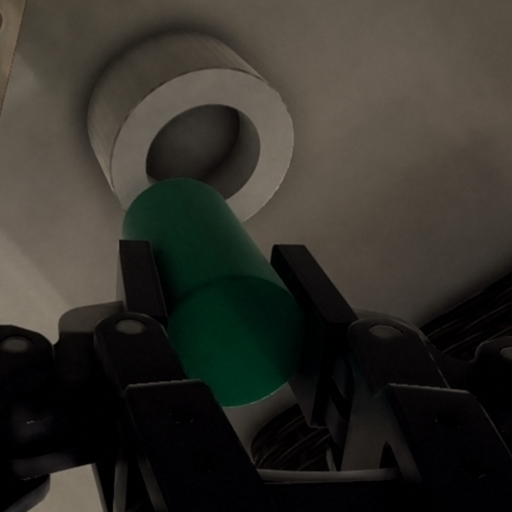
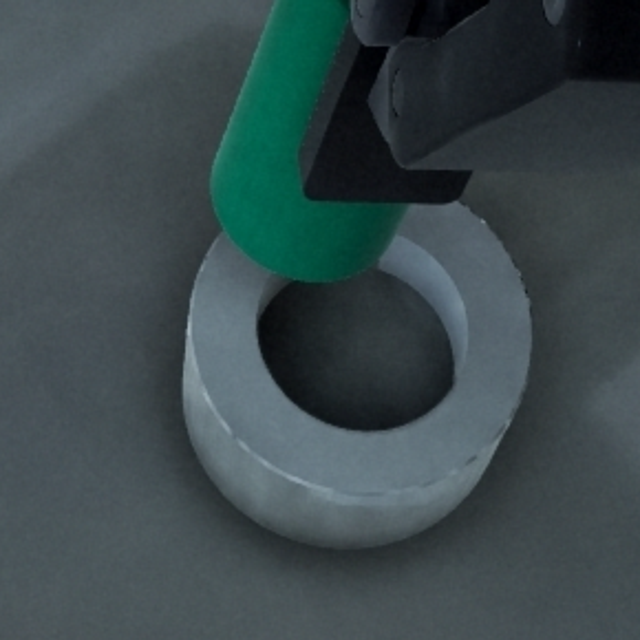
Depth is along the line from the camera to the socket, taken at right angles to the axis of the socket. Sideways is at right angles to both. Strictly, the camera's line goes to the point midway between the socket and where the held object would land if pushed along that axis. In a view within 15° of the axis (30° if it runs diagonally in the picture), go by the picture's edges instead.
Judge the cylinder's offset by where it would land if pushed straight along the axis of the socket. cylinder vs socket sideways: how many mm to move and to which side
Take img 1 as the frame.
16 mm, right
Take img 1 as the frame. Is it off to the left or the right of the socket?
left
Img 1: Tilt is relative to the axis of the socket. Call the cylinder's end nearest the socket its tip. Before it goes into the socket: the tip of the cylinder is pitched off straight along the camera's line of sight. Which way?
Away from the lens
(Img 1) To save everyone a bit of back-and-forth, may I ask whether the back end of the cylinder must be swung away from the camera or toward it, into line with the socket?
Away
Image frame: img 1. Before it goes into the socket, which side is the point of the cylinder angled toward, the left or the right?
It's angled toward the right.
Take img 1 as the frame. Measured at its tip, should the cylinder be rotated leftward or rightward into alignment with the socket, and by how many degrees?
Leftward, 2°
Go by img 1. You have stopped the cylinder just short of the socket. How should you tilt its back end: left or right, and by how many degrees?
Right, 2°
